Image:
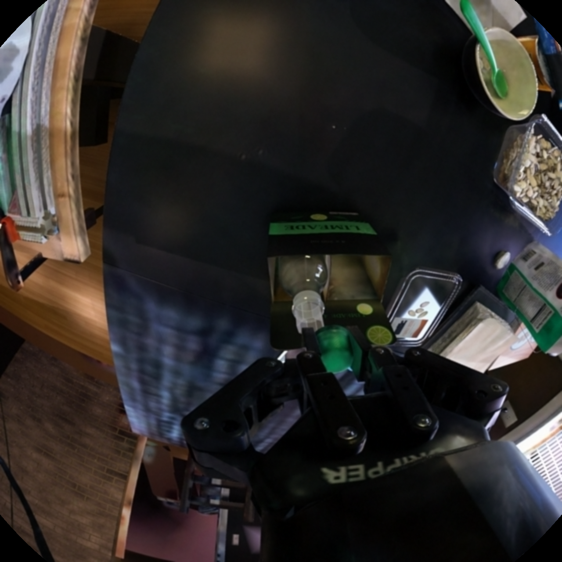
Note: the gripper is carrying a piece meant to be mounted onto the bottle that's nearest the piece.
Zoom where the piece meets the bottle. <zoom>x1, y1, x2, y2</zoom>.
<zoom>280, 290, 380, 390</zoom>
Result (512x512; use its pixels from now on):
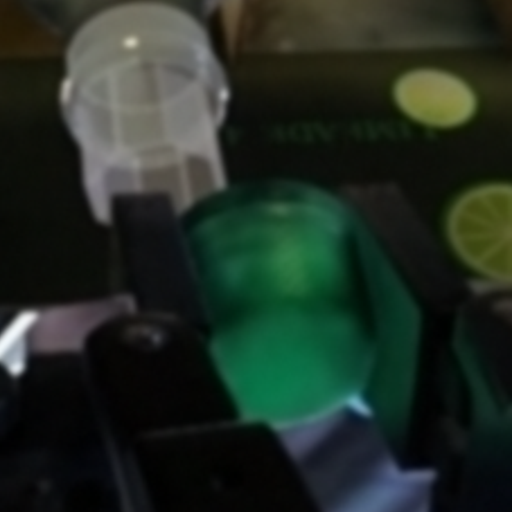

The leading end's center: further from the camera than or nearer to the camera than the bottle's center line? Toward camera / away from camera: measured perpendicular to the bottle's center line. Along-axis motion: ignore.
Nearer

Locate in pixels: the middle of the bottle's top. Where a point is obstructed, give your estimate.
(157, 189)

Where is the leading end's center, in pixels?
(256, 247)

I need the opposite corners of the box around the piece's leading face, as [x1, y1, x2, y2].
[160, 178, 352, 308]

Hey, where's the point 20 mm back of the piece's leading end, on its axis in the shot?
(278, 369)

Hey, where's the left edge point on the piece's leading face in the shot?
(160, 263)

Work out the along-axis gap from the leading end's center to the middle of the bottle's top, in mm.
20 mm

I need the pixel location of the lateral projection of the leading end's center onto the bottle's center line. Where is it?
(171, 296)

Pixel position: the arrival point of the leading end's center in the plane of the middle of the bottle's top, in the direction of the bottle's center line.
(235, 139)
